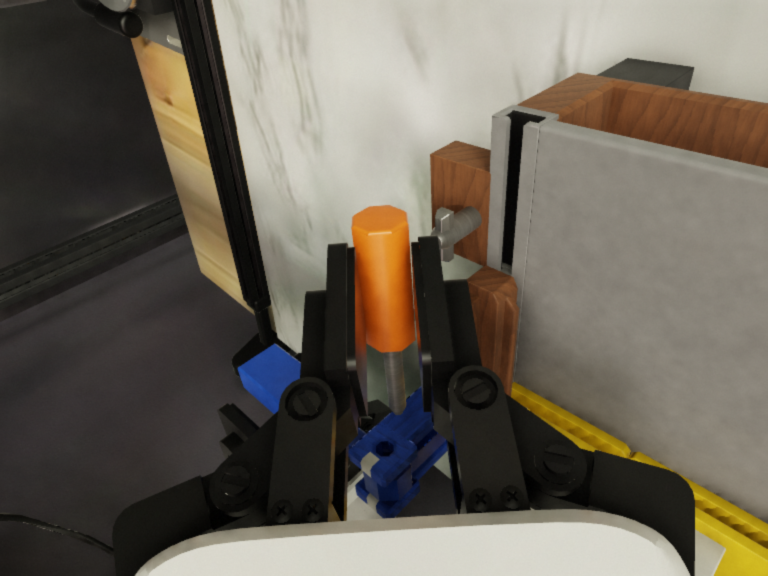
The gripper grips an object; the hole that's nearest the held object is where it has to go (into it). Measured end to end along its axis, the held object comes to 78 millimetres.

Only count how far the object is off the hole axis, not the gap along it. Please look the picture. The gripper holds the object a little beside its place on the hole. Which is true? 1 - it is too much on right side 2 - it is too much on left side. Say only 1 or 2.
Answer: 1

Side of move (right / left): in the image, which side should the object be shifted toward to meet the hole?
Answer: Left

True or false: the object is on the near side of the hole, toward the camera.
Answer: False

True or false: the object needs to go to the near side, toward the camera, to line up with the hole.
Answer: True

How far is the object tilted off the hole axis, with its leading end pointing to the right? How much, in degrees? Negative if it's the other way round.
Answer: +0.5

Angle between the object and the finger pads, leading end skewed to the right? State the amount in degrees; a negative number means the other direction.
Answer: +0.1
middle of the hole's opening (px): [384, 446]
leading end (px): [398, 412]
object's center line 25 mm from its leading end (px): [393, 361]
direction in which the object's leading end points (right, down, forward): [0.08, 0.80, 0.60]
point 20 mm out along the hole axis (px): [380, 410]
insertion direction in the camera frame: [0.07, 0.79, 0.61]
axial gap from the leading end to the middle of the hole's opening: 16 mm
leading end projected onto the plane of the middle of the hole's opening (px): [400, 441]
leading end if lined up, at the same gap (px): [381, 417]
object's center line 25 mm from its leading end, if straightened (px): [394, 361]
